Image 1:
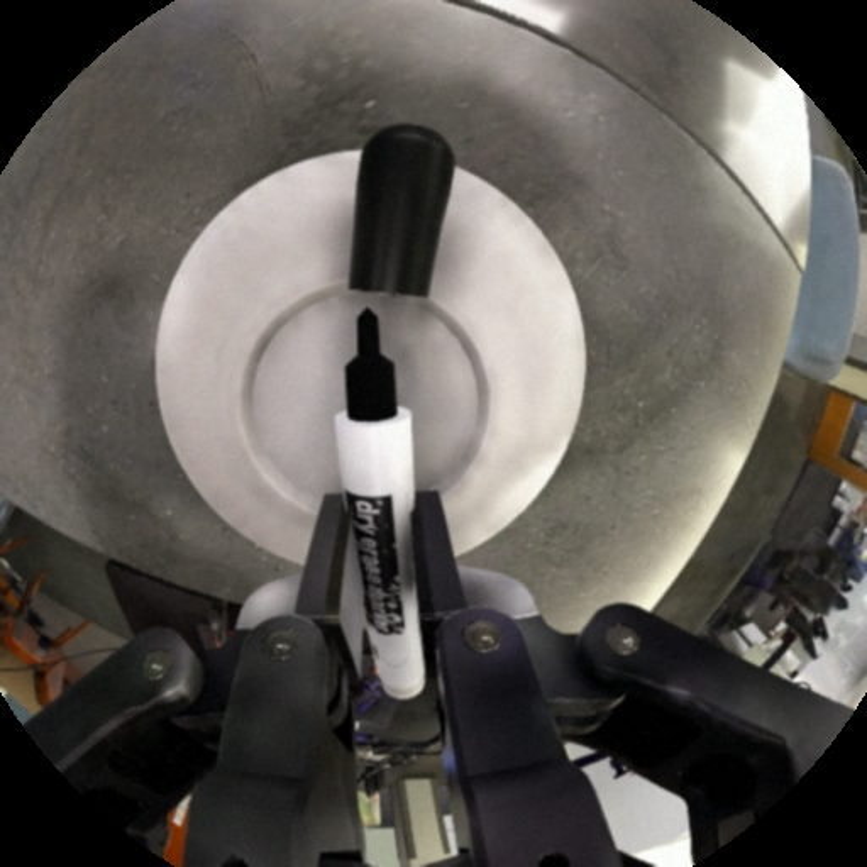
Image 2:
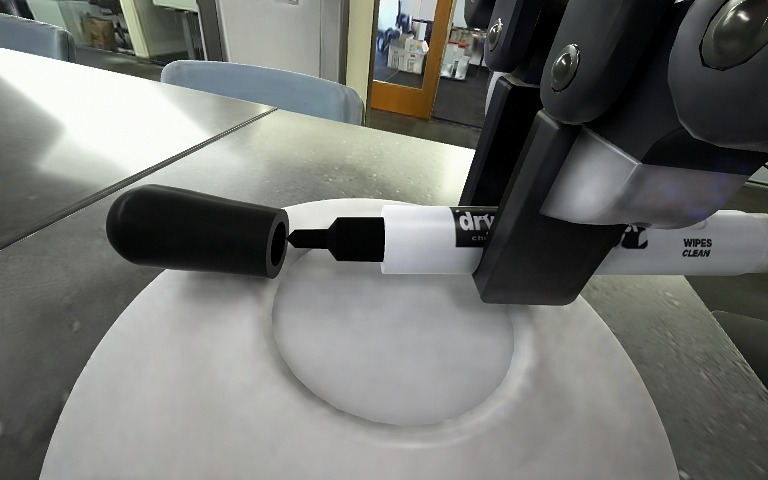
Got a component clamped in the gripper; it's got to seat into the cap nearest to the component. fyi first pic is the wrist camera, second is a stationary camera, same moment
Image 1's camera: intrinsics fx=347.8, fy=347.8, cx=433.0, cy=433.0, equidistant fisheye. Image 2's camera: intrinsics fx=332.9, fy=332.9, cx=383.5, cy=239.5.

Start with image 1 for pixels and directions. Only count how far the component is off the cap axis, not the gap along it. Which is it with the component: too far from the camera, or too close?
Too close to the camera, 4.9 mm.

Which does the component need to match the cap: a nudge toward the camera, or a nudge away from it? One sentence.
It needs a nudge away from the camera.

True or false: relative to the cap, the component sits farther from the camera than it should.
False

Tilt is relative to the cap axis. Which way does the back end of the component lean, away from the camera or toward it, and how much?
Toward the camera, 4 degrees.

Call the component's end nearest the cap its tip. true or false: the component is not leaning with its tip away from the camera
false

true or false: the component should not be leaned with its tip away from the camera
true

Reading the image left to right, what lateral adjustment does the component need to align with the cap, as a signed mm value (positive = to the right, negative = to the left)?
+3.8 mm

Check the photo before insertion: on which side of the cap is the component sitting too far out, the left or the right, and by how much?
The left, 3.8 mm

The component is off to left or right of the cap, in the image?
Left

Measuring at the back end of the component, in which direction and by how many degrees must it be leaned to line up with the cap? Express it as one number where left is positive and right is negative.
+8°

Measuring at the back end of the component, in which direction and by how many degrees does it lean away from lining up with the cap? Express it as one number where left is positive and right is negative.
-8°

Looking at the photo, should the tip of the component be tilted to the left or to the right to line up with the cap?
To the right.
